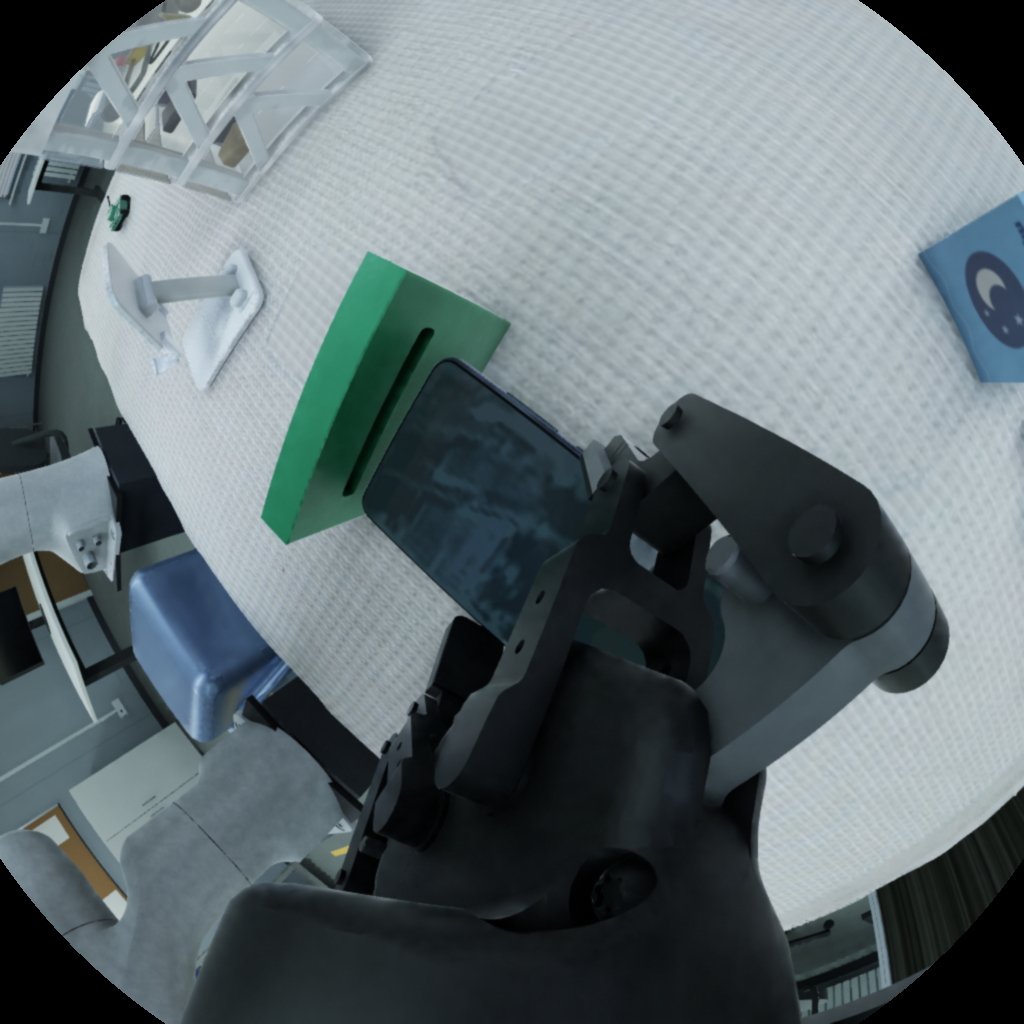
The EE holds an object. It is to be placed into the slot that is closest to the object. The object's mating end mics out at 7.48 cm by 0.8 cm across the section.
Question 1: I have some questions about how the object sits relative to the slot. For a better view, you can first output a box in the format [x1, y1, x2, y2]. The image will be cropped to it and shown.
[230, 250, 610, 630]
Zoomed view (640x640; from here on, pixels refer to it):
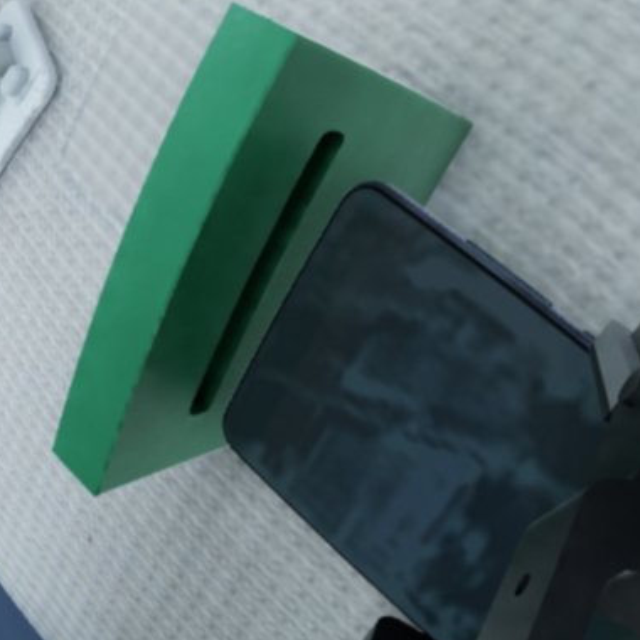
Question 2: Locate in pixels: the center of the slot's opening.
x=258, y=281
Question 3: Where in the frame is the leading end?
x=283, y=306
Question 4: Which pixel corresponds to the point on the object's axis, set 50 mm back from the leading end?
x=443, y=446
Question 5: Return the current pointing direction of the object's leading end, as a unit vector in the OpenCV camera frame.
[-0.75, -0.64, 0.18]
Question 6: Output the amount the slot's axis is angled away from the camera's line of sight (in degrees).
60.4 degrees
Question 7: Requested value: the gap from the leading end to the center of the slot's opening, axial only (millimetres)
5.6 mm
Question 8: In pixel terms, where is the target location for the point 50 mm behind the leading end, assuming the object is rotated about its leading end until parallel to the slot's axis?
x=453, y=436
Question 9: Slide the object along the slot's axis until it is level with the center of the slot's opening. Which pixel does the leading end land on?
x=267, y=293
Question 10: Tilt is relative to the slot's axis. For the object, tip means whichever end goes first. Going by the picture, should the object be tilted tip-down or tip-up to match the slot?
tip-down
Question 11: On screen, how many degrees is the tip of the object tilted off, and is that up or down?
3.4°, up
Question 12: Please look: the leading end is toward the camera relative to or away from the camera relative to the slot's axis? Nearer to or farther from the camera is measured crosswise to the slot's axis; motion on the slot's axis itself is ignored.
Away
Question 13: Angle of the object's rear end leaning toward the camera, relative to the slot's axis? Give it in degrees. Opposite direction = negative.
1.9
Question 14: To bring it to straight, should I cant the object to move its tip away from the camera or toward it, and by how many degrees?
Tip toward the camera, 1.9°
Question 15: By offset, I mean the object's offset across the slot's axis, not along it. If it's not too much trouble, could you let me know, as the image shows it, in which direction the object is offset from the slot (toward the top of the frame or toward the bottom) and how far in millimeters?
Toward the bottom of the frame, 1.0 mm
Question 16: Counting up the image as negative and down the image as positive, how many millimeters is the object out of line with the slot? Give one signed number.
+1.0 mm
